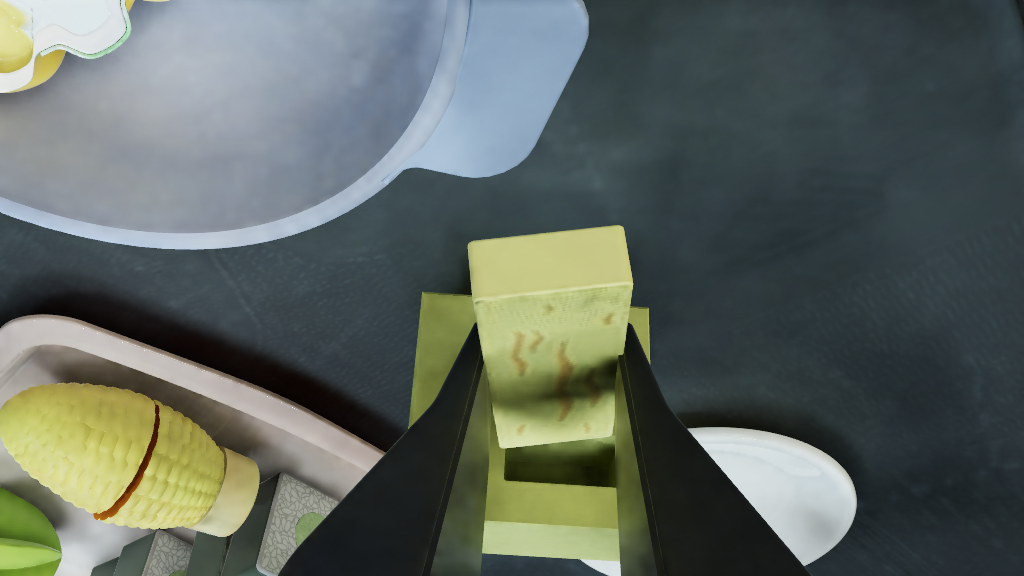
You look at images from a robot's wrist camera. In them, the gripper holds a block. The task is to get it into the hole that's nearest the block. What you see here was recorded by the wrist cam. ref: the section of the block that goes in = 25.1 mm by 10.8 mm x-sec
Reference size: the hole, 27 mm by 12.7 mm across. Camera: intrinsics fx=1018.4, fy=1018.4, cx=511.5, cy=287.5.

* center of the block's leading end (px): (553, 420)
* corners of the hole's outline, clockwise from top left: (506, 428), (621, 435), (622, 488), (503, 480)
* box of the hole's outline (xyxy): [503, 428, 622, 488]
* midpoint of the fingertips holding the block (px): (558, 347)
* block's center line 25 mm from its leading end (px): (552, 379)
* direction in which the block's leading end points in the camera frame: [0.04, 0.45, 0.89]
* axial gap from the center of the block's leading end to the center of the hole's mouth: 9.1 mm
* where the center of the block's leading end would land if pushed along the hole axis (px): (549, 435)
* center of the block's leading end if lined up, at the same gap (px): (568, 442)
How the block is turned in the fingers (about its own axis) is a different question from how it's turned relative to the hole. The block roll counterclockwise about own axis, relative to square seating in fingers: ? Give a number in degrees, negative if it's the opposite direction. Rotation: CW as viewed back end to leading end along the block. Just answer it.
8
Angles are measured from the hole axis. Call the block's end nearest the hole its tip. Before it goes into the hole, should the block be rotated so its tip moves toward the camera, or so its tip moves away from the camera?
It should be rotated so its tip moves toward the camera.
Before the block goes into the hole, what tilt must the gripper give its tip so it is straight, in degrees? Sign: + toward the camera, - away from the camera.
+6°
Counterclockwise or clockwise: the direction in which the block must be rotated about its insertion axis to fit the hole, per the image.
clockwise
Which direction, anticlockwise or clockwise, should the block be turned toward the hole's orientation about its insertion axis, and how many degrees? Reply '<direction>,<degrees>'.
clockwise,8
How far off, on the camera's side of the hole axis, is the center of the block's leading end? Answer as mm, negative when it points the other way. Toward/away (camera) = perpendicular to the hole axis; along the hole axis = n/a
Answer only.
-4.3
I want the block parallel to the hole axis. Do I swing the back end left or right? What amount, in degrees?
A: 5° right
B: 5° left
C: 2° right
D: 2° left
A
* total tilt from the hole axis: 7°
